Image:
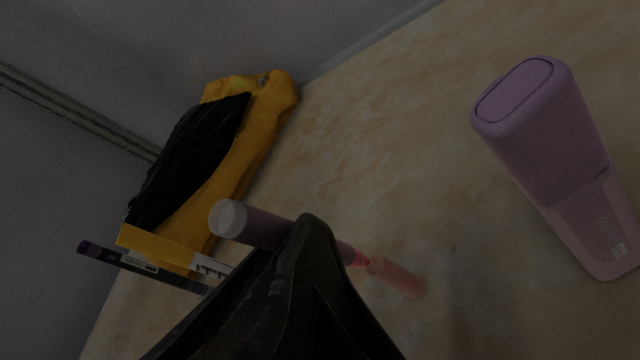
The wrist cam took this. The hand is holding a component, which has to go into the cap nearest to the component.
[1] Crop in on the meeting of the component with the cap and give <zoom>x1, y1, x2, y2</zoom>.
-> <zoom>320, 190, 420, 290</zoom>
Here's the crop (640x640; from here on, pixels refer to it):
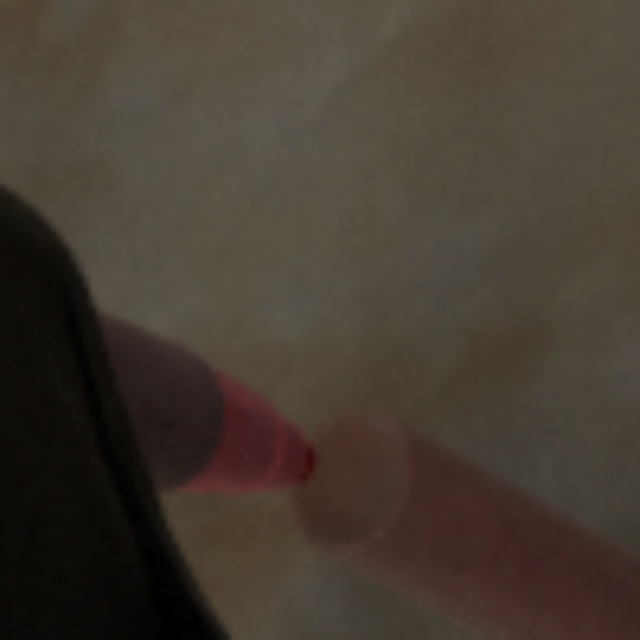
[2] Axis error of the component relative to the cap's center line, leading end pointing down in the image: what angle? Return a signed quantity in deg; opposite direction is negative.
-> -5
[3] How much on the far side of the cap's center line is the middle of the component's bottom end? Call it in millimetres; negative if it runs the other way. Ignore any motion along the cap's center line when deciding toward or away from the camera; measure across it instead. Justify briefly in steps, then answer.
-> Leading end at (302, 463), cap at (348, 479)
Gap along the axis ≈ 3.7 mm
Pushed straight in, it lands at (329, 478)
Its miss has a component of 17.8 px away from the camera
Scale that way ≈ 9.33 px/mm
Offset = 17.8 / 9.33 = 1.9 mm
Final answer: +1.9
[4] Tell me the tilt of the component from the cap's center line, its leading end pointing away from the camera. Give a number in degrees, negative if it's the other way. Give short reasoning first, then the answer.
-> If it were straight, the component would be seen about 42° from end-on
It's seen about 24° from end-on
Its tail end leans 42 - 24 = 18° towards the camera, so its leading end points away from the camera
Final answer: +18
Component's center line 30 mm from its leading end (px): (133, 410)
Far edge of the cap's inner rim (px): (304, 455)
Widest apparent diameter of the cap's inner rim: 133 px
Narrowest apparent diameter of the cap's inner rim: 101 px
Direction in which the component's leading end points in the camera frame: [0.51, 0.32, 0.80]
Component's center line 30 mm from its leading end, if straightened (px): (57, 331)
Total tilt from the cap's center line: 19°
